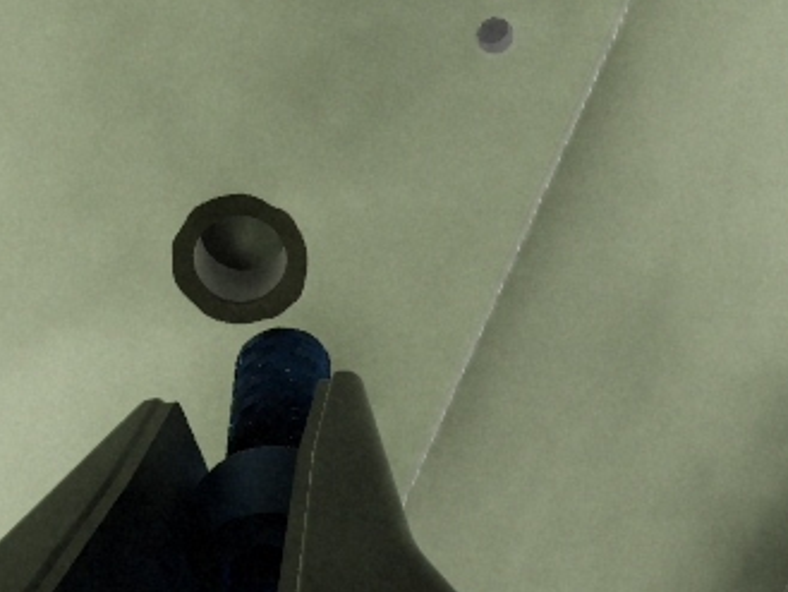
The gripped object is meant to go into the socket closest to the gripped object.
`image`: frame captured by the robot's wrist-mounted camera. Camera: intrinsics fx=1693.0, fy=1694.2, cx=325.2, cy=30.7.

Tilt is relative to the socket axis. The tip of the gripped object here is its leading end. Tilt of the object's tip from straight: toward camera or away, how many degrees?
Toward, 11°
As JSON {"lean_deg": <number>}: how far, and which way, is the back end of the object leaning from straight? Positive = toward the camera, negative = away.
{"lean_deg": -11}
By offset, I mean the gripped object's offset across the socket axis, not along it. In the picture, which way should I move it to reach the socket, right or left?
left
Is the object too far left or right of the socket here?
right
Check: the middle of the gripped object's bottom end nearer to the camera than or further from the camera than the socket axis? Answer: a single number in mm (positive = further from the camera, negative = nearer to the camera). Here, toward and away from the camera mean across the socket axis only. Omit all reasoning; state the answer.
4.9
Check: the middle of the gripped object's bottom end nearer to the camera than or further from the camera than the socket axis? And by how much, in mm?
4.9 mm further
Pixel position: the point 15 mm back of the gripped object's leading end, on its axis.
(276, 471)
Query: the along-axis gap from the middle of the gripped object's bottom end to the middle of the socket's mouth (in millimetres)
12.2
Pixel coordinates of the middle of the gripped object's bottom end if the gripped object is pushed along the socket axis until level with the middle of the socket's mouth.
(285, 313)
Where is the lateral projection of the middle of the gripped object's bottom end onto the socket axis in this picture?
(234, 306)
